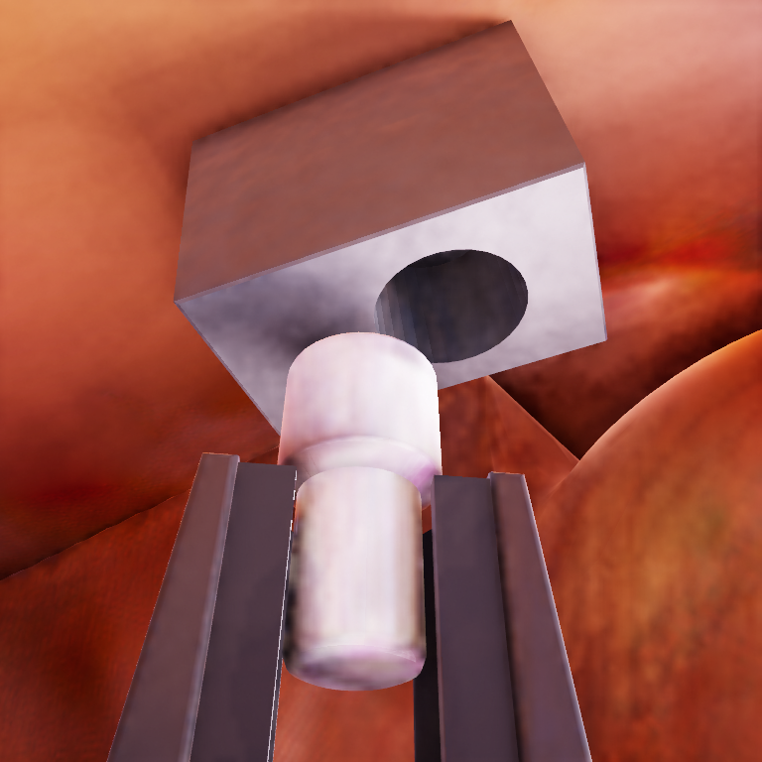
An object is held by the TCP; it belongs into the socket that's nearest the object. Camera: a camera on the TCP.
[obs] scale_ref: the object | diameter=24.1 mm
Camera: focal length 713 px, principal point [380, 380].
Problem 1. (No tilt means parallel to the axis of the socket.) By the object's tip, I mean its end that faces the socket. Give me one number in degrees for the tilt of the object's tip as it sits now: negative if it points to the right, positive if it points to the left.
-6°
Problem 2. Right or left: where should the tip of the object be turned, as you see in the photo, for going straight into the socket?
left
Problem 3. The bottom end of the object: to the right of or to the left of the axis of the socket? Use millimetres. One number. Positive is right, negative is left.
-16.9
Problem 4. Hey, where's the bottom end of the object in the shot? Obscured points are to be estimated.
[362, 380]
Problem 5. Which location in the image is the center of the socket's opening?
[451, 310]
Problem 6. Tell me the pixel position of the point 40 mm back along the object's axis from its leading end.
[355, 623]
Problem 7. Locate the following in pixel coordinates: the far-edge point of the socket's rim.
[456, 361]
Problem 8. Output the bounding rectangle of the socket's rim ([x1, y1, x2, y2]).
[374, 249, 528, 362]
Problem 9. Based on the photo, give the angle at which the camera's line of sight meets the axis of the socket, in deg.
45°
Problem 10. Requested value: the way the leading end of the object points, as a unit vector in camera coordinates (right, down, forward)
[0.01, -0.77, 0.64]
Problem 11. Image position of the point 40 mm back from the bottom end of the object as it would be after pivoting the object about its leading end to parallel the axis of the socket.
[390, 619]
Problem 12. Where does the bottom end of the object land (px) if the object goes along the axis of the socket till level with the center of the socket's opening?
[355, 322]
